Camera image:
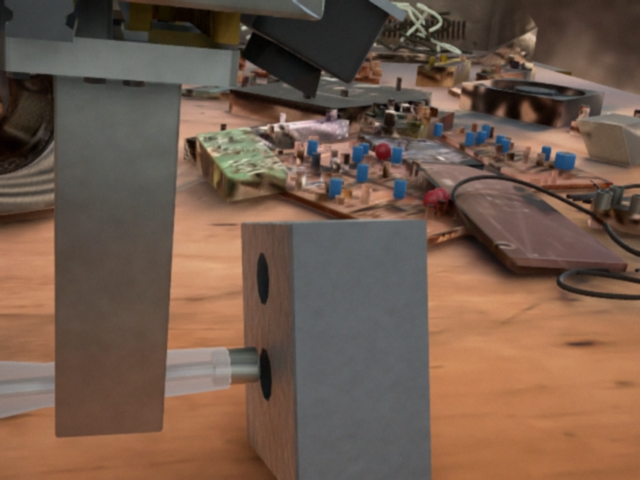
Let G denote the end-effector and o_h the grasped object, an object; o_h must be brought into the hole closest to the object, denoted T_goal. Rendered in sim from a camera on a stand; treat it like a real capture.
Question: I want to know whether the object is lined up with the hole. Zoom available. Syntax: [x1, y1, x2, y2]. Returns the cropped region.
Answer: [160, 310, 300, 450]
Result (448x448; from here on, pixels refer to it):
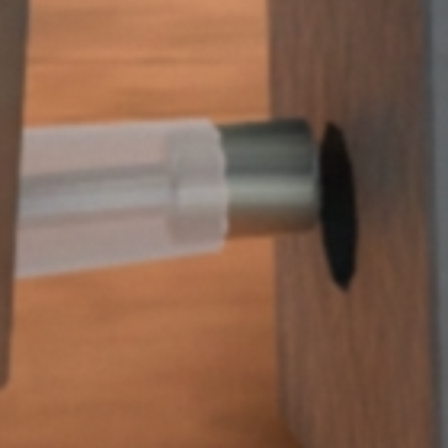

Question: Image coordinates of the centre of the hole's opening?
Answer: x=337, y=206

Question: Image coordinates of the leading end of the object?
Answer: x=311, y=174

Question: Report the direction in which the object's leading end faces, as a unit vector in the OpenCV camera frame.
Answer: [0.96, -0.05, 0.27]

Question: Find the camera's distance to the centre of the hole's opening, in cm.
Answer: 19.4 cm

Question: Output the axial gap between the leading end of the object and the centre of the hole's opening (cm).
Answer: 0.27 cm

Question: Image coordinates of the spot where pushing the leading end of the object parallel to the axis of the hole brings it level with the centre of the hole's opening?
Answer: x=345, y=171

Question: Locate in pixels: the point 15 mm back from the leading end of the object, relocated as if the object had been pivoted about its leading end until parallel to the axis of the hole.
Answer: x=114, y=191

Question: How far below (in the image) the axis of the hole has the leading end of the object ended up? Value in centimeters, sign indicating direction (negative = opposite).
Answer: -0.26

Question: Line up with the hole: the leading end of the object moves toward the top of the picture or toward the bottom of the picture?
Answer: Down

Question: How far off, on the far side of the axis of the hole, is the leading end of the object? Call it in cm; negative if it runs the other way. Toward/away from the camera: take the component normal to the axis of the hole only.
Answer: -0.37

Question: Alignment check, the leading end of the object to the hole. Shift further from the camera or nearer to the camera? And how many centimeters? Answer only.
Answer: Further, 0.37 cm

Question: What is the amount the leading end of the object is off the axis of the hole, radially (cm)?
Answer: 0.45 cm
